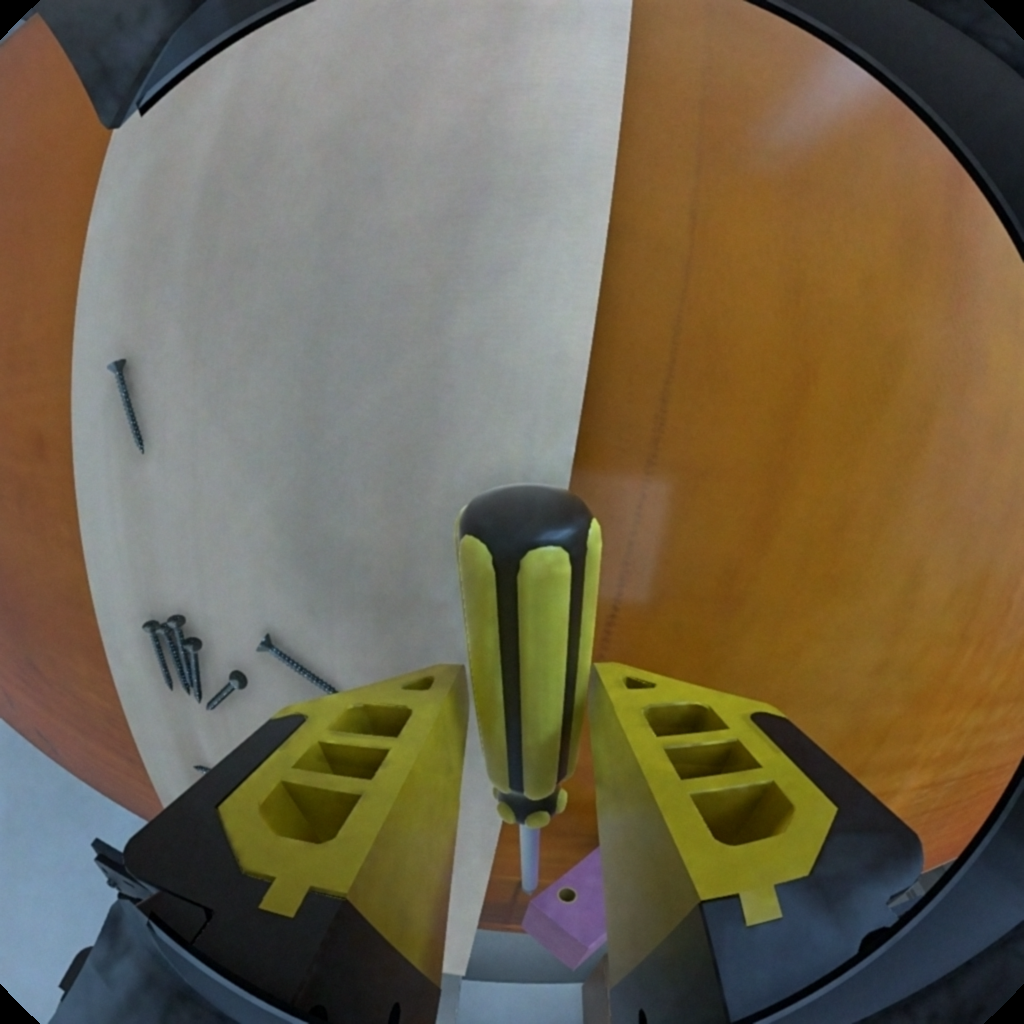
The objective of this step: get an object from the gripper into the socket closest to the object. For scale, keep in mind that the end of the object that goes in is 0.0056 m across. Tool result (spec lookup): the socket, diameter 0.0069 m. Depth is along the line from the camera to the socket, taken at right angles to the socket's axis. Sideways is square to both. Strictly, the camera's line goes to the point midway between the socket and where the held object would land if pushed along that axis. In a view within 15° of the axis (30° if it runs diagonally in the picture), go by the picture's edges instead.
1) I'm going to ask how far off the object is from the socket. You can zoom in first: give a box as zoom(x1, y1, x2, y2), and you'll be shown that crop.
zoom(440, 800, 600, 960)
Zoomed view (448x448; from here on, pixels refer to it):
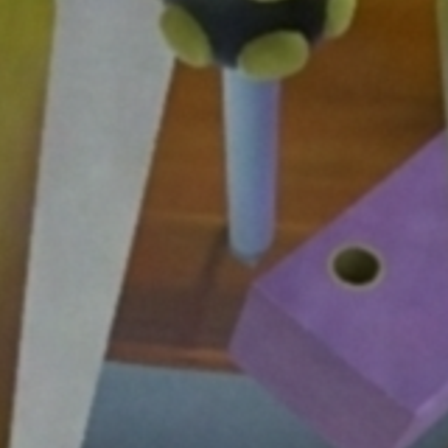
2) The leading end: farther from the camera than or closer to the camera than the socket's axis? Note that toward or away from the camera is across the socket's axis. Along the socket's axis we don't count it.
closer
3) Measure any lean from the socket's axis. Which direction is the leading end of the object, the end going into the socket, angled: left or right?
right
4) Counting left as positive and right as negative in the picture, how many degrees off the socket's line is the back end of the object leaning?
4°
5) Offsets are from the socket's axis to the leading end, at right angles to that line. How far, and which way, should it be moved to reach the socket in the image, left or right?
14.1 mm right
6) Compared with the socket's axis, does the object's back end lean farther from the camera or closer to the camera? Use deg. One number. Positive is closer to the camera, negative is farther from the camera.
13
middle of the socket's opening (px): x=356, y=266
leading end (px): x=251, y=262
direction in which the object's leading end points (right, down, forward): [0.03, 0.89, 0.45]
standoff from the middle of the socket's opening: 4.5 mm
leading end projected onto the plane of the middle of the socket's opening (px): x=246, y=276
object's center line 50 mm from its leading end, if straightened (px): x=316, y=64
